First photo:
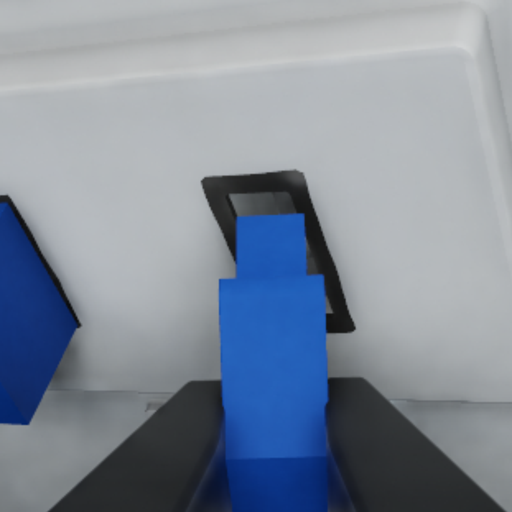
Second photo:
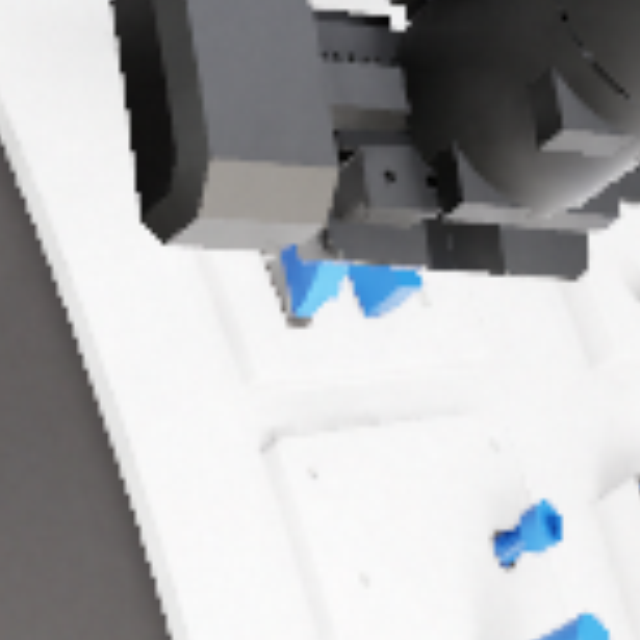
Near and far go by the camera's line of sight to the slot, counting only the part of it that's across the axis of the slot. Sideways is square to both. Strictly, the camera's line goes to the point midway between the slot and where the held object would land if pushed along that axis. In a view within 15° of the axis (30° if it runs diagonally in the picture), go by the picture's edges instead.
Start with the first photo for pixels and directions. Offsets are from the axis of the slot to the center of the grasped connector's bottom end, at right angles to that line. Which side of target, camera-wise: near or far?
Near.

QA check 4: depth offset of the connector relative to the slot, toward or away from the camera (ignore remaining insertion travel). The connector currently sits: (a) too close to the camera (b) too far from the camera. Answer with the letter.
a

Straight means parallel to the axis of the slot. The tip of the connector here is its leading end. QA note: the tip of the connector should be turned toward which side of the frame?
Right

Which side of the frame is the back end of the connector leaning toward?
Right

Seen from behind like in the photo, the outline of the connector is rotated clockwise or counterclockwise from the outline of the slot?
clockwise

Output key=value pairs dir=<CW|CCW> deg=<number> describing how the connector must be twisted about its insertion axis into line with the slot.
dir=CCW deg=15

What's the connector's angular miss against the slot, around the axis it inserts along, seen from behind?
15 degrees clockwise
